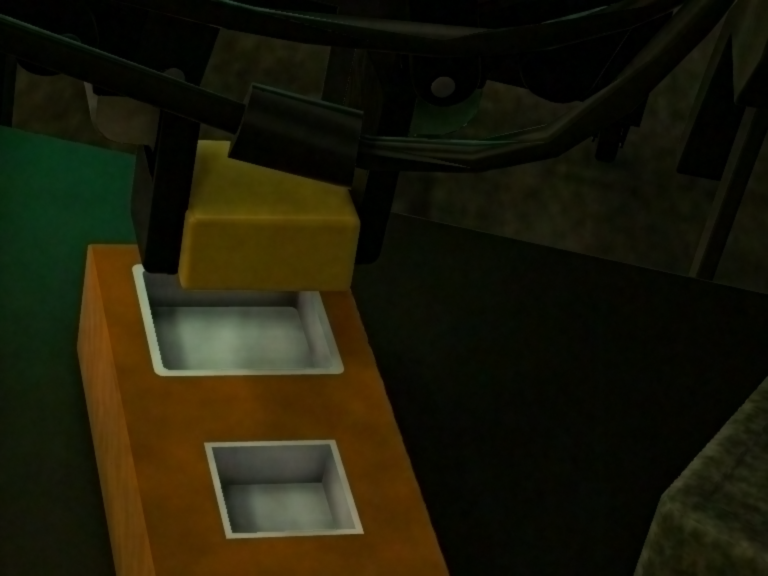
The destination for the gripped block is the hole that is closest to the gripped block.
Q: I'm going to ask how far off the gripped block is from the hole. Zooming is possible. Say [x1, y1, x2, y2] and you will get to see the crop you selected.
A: [40, 80, 390, 430]
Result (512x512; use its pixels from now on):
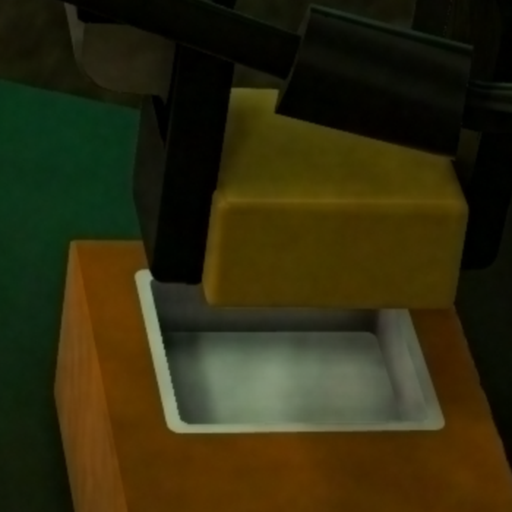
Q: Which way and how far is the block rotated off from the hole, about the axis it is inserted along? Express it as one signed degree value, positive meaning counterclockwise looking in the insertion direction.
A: -2°
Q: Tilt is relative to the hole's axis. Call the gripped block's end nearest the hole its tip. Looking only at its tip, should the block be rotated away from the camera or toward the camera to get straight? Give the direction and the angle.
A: Away from the camera, 4°
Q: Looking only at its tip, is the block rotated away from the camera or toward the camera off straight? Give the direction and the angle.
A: Toward the camera, 4°
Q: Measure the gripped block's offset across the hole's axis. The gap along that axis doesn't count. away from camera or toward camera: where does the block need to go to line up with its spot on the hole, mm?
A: away from camera, 1 mm
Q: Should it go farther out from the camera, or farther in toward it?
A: Farther out from the camera, 1 mm.
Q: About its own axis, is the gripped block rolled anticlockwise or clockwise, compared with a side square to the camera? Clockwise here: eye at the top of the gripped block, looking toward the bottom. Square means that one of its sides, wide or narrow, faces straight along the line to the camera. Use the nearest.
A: Anticlockwise
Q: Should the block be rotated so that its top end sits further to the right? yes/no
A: yes
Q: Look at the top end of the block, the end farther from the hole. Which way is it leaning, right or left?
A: Left
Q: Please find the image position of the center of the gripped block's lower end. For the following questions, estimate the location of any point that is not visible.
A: (313, 249)
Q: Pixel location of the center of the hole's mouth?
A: (287, 347)
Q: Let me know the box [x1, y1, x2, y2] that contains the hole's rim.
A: [148, 277, 431, 424]
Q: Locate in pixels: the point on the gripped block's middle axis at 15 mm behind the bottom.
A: (326, 150)
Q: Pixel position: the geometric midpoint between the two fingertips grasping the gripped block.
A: (312, 237)
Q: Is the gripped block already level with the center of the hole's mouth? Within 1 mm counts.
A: No
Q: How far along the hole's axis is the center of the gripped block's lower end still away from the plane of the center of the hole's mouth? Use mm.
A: 18 mm
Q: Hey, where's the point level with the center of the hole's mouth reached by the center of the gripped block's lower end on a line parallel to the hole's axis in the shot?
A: (295, 355)
